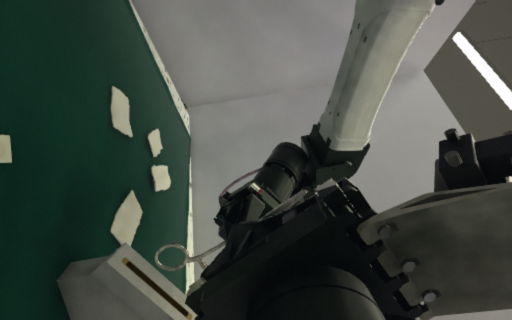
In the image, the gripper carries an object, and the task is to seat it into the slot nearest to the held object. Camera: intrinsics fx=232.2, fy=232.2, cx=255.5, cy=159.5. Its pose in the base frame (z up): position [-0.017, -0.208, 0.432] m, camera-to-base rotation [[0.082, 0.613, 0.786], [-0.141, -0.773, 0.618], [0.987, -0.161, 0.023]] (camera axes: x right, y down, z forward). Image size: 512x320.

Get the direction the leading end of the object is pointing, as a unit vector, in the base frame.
[0.33, -0.33, -0.88]
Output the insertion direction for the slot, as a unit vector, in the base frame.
[0.65, 0.00, -0.76]
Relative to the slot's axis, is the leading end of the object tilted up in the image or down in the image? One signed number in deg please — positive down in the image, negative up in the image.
+10
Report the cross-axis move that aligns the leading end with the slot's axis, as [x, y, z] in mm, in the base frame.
[-5.7, 0.7, -4.9]
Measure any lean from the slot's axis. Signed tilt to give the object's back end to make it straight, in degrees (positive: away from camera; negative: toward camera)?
-26°
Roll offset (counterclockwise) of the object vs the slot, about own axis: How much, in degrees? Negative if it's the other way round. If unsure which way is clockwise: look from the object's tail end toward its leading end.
0
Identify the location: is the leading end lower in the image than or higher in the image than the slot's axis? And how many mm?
3.7 mm lower
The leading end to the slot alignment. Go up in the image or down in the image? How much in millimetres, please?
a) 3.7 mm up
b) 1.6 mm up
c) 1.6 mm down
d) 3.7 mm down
a
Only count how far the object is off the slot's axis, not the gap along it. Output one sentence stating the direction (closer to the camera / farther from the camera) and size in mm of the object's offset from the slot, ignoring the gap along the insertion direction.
The object is 6.5 mm farther from the camera.
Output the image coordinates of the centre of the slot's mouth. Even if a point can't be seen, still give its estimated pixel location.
(158, 289)
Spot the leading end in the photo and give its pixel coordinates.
(177, 285)
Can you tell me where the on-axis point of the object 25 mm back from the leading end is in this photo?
(199, 268)
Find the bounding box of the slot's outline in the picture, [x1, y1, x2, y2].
[125, 260, 189, 317]
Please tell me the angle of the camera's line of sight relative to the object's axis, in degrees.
58
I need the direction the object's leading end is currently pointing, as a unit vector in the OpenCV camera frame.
[-0.80, 0.60, 0.04]
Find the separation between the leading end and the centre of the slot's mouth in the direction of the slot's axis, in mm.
20.0
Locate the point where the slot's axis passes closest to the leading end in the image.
(169, 284)
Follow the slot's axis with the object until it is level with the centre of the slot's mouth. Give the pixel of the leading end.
(166, 290)
